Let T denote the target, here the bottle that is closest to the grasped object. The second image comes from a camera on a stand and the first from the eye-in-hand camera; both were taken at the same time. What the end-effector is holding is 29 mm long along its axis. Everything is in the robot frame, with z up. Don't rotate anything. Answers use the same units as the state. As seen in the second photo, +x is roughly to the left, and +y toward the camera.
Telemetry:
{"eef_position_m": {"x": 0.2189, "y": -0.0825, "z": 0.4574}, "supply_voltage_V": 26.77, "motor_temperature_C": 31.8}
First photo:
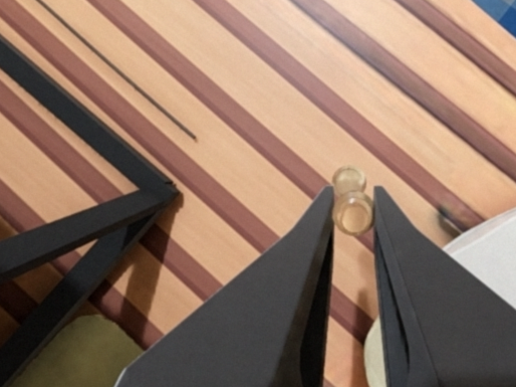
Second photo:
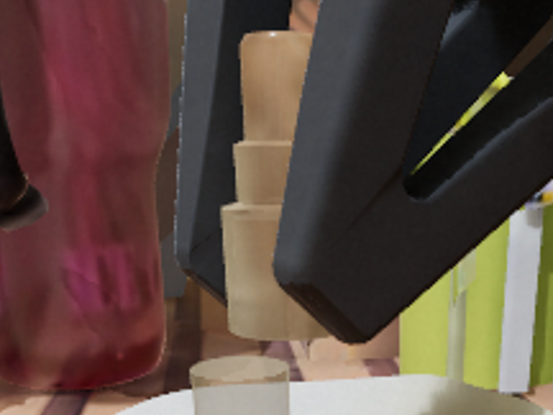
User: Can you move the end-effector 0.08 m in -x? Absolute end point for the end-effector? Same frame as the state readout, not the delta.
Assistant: {"x": 0.1389, "y": -0.0825, "z": 0.4574}

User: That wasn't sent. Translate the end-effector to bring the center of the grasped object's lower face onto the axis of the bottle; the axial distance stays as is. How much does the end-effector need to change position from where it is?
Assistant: {"x": 0.0056, "y": 0.0081, "z": 0.0000}

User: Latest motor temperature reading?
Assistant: 31.8 C
